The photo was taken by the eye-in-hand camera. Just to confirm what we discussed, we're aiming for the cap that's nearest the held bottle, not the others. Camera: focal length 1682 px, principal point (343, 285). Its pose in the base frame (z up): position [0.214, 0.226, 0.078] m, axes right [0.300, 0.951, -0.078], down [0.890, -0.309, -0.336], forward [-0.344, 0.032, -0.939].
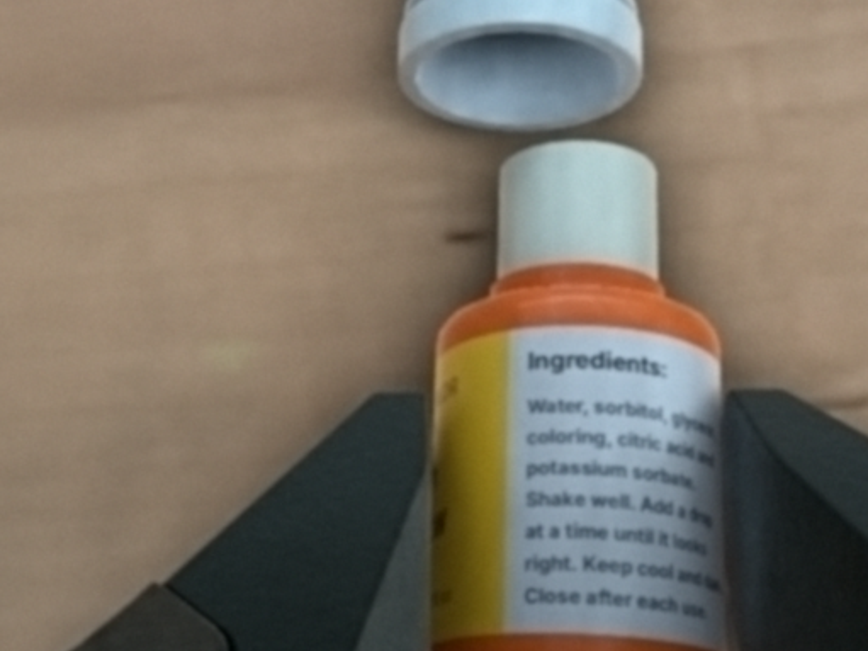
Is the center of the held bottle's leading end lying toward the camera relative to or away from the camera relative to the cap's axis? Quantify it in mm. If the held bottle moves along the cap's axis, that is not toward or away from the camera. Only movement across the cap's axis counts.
away, 2 mm
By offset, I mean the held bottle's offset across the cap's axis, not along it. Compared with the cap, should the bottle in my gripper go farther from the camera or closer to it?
It should go closer to the camera.
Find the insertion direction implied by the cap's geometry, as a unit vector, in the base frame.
[-0.94, 0.35, 0.00]
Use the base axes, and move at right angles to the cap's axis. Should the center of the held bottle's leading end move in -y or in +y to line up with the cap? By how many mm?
-y, 4 mm
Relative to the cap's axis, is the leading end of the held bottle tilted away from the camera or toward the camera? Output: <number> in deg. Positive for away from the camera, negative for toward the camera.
+1
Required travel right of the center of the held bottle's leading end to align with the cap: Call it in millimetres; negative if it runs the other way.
-4
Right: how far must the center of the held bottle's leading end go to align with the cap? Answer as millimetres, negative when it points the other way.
-4
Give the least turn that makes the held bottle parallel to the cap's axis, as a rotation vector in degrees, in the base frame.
[0, 1, 0]
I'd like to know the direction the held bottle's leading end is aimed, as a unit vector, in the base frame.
[-0.94, 0.35, -0.02]
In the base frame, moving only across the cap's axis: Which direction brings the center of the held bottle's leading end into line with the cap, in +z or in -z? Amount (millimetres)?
+z, 1 mm
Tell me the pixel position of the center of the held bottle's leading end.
(577, 174)
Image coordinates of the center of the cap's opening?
(518, 80)
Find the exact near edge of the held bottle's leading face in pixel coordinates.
(579, 141)
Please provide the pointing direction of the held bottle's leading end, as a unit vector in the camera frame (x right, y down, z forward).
[0.05, -0.94, 0.35]
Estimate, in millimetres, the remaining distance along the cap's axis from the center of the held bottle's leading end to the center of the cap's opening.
6 mm
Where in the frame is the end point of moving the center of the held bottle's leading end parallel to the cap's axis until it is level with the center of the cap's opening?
(577, 90)
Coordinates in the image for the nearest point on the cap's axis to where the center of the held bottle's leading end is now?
(517, 164)
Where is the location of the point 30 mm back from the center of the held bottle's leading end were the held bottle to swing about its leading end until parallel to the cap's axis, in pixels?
(575, 605)
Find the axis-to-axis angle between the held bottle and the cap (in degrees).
1°
